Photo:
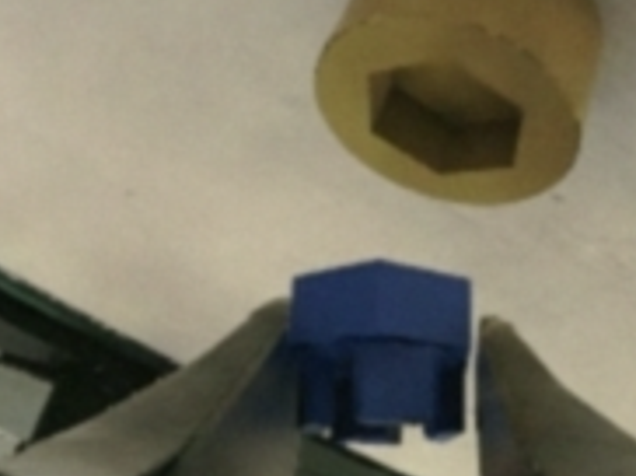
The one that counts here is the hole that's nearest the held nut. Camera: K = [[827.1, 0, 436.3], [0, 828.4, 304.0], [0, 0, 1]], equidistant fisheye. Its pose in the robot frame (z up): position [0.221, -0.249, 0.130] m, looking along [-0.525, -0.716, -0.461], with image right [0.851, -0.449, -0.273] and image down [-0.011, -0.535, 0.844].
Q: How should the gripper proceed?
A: Swing the held nut's back end 17° left and 7° to the near side, pivoting on its leading end. Move the held nut 0.7 mm left and 2.2 mm to the near side. Then slide it straight in.
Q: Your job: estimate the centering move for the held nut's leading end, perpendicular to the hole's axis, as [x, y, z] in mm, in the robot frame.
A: [0.9, 2.1, 0.0]
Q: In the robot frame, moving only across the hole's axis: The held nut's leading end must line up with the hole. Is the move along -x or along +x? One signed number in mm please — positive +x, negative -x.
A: 0.9
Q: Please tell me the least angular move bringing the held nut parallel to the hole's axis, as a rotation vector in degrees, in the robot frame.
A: [-16, -8, 0]
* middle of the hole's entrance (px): [442, 121]
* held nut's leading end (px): [383, 293]
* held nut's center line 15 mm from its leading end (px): [380, 379]
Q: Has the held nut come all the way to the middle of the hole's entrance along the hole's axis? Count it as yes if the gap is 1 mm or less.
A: no
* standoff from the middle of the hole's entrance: 37.9 mm
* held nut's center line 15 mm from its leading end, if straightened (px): [355, 371]
